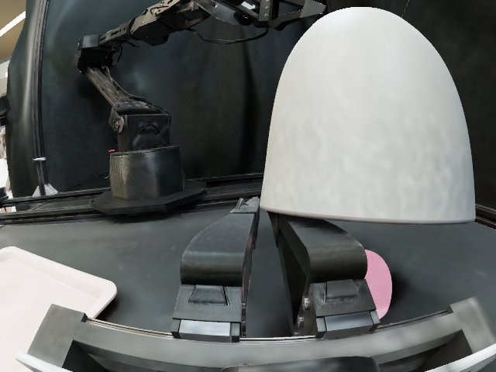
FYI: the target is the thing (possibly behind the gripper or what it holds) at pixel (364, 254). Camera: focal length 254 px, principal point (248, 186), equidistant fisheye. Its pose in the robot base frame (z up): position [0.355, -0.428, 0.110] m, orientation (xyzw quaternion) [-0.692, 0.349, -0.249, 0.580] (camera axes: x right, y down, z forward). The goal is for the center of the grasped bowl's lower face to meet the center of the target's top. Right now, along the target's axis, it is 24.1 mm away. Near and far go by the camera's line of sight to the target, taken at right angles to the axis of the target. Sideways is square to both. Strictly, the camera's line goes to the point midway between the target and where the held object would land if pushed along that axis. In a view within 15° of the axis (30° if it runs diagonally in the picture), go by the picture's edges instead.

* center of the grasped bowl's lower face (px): (367, 214)
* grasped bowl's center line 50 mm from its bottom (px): (368, 128)
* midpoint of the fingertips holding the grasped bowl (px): (262, 198)
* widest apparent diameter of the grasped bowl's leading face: 215 px
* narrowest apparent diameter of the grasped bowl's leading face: 14 px
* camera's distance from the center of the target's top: 15.7 cm
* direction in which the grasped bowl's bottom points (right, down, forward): [-0.06, 1.00, -0.03]
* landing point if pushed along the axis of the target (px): (363, 252)
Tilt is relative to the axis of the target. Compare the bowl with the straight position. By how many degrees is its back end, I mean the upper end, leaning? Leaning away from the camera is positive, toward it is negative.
+15°
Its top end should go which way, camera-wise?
Toward the camera.
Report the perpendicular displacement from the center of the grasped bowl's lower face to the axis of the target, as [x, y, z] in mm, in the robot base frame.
[-2.4, -0.9, 0.0]
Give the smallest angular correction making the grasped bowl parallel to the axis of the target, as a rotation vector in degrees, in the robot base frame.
[3, -15, 0]
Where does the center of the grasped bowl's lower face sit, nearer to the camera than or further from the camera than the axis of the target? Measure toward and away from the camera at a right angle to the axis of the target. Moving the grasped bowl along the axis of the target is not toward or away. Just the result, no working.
further
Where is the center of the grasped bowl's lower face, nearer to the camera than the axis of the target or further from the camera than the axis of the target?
further
